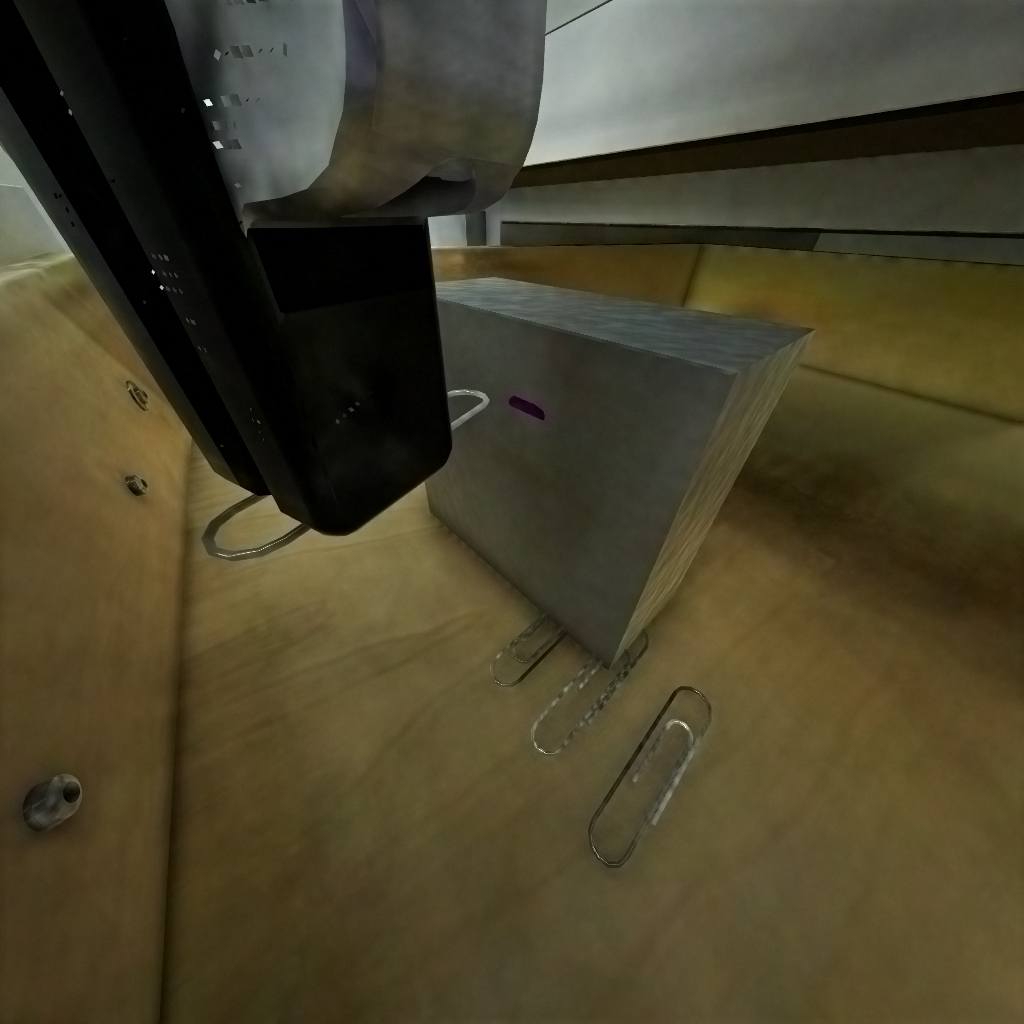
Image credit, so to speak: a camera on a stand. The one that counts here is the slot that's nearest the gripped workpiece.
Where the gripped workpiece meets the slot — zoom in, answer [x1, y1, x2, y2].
[350, 250, 570, 470]
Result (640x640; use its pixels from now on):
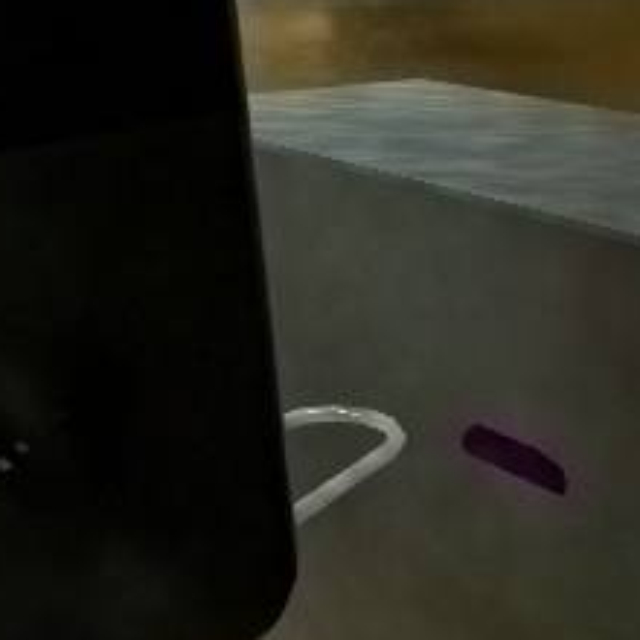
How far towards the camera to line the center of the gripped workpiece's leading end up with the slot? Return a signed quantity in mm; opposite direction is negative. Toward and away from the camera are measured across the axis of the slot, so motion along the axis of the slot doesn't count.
-4.3
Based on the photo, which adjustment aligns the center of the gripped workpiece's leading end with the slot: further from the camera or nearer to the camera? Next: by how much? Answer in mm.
further, 4.3 mm
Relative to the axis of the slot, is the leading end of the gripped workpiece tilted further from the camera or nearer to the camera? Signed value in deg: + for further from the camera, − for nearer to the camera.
15
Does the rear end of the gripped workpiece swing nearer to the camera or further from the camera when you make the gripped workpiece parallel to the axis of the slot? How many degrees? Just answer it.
further, 15°
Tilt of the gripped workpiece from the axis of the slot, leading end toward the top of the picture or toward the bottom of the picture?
up
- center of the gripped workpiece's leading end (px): (371, 413)
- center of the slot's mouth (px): (512, 456)
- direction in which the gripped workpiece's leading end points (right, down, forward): [0.50, -0.57, 0.66]
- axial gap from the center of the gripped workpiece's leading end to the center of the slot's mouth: 14.4 mm
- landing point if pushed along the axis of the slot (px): (525, 365)
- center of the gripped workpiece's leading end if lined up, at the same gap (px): (368, 510)
